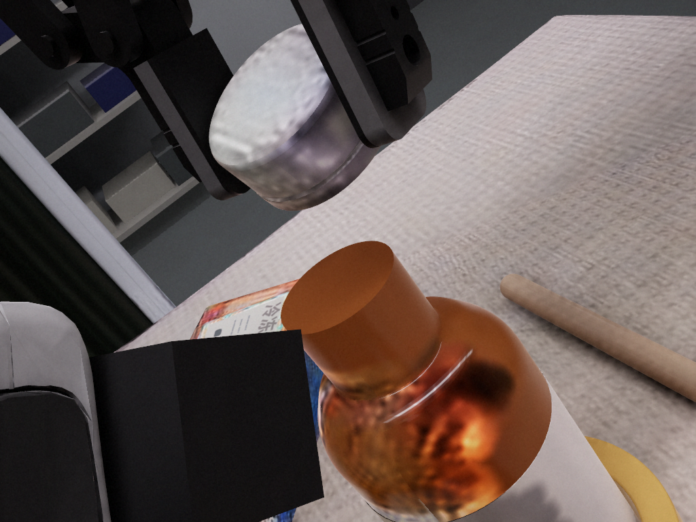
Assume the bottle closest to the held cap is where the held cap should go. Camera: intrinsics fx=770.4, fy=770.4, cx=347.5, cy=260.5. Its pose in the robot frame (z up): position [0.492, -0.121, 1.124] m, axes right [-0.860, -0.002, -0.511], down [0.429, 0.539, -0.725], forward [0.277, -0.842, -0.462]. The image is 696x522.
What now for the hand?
Swing the held cap's rear end 13° to the right and 15° away from the viewer, pivoting on its leading end. Move the held cap 18.5 mm to the left and 1.3 mm toward the viewer. Then slide it straight on.

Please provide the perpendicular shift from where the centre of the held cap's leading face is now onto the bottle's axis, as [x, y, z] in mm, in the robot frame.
[17.3, 6.7, 0.0]

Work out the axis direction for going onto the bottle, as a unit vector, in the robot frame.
[0.00, 0.00, -1.00]

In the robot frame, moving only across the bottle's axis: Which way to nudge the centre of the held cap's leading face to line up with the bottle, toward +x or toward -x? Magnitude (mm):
+x, 17.3 mm

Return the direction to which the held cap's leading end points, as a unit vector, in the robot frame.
[-0.14, -0.30, -0.94]

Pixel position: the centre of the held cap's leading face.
(324, 137)

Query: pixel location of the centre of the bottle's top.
(336, 285)

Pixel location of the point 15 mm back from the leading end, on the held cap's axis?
(283, 100)

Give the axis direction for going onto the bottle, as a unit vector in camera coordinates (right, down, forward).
[0.51, 0.72, 0.46]

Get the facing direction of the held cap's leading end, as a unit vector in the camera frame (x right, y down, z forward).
[0.60, 0.46, 0.65]

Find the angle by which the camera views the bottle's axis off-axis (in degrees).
61°

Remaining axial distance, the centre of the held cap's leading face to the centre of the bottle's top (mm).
34.0 mm

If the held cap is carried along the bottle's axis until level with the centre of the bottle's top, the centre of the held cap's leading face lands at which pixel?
(393, 242)

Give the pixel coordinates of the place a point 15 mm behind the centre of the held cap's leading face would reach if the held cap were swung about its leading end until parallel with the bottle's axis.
(290, 85)
